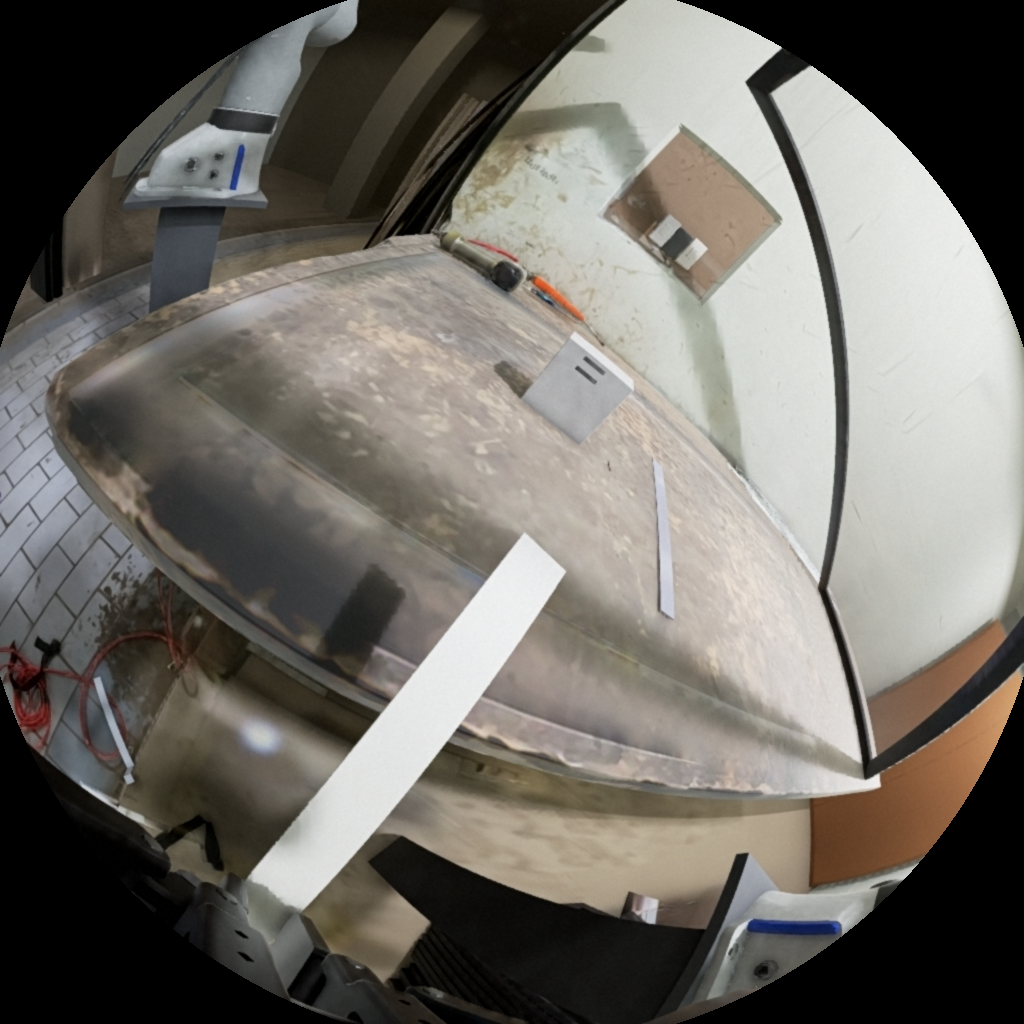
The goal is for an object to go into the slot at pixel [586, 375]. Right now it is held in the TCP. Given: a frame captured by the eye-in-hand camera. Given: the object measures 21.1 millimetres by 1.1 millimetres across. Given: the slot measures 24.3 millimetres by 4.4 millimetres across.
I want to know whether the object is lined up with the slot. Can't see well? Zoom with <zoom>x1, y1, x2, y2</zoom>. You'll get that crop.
<zoom>330, 180, 830, 680</zoom>
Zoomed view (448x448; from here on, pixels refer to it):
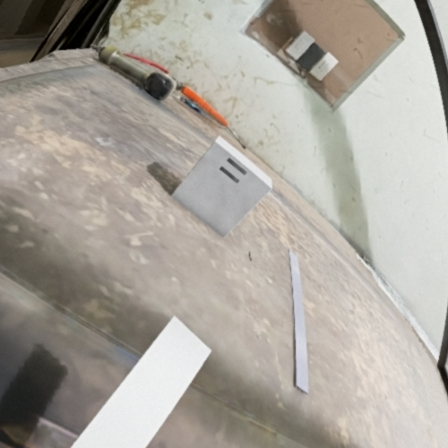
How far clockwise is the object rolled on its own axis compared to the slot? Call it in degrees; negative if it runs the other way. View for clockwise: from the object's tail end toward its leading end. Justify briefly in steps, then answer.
Across its leading end, its midline runs from (173, 316) to (210, 350)
Matched to the slot, that would run from (173, 316) to (211, 350)
So it's rolled about 1° clockwise
So: 1
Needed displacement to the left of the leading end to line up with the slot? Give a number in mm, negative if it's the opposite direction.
8.6
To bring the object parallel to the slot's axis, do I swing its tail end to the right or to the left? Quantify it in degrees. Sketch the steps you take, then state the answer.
Leading end at (192, 333)
30 mm back along its center line: (150, 393)
If it were straight, that would be at (173, 393)
The difference has a component of 21.9 px to the left
At about 2.9 px/mm, that's 21.9 / 2.9 = 7.6 mm
Its tail end leans asin(7.6 / 30) = 15° that way, so its leading end points to the right
So: Right, 15°
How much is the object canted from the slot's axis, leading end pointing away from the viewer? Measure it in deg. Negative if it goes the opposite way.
-15
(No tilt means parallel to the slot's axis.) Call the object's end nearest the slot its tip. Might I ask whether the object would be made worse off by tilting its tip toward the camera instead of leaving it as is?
Yes
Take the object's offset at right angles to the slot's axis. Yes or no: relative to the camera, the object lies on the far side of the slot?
No
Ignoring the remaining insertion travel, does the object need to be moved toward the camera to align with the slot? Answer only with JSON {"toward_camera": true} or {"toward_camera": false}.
{"toward_camera": false}
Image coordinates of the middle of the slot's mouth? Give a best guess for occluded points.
(229, 174)
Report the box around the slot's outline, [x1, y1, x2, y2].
[219, 166, 239, 183]
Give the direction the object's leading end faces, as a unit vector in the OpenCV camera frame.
[0.54, -0.66, 0.53]
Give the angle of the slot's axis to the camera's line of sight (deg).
17°
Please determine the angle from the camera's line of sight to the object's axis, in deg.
60°
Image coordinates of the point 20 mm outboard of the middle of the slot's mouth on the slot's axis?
(227, 180)
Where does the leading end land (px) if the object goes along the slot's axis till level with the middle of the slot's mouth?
(240, 167)
